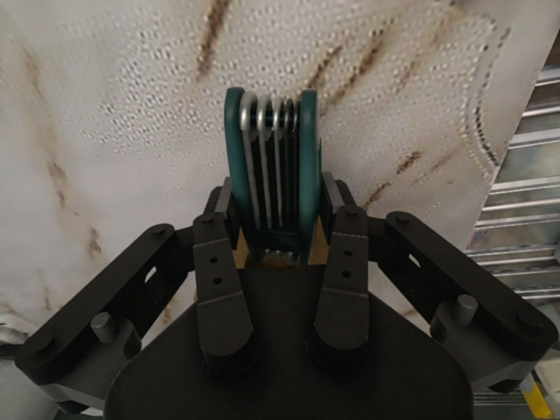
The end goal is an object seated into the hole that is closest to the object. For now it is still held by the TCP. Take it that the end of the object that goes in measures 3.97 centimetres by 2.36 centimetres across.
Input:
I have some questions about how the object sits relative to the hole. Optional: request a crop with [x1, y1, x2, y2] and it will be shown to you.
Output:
[150, 0, 480, 330]
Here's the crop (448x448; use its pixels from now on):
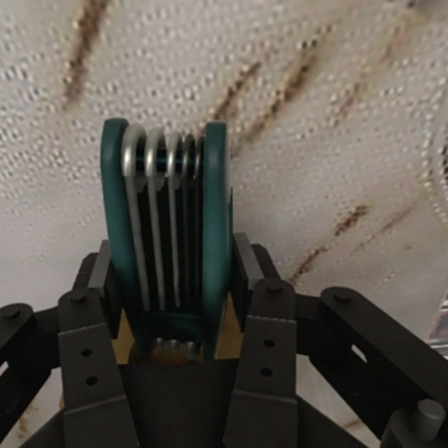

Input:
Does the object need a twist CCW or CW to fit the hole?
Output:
It needs an 8° twist CCW.

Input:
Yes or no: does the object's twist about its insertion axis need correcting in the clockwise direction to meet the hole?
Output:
No

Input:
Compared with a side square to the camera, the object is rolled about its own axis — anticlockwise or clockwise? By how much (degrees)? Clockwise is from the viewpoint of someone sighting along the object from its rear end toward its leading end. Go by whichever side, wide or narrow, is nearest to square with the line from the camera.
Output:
13° clockwise

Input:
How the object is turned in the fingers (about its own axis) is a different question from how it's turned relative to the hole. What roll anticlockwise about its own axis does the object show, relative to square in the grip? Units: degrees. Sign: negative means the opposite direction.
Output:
-12
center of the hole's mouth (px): x=172, y=363
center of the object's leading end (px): x=179, y=349
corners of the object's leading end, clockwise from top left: x=147, y=335, x=216, y=343, x=213, y=363, x=142, y=354
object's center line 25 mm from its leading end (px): x=177, y=316
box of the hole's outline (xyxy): [123, 339, 218, 390]
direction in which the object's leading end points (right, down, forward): [0.04, 0.69, 0.73]
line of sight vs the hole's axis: 33°
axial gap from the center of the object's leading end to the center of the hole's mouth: 12 mm
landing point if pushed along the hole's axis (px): x=180, y=362
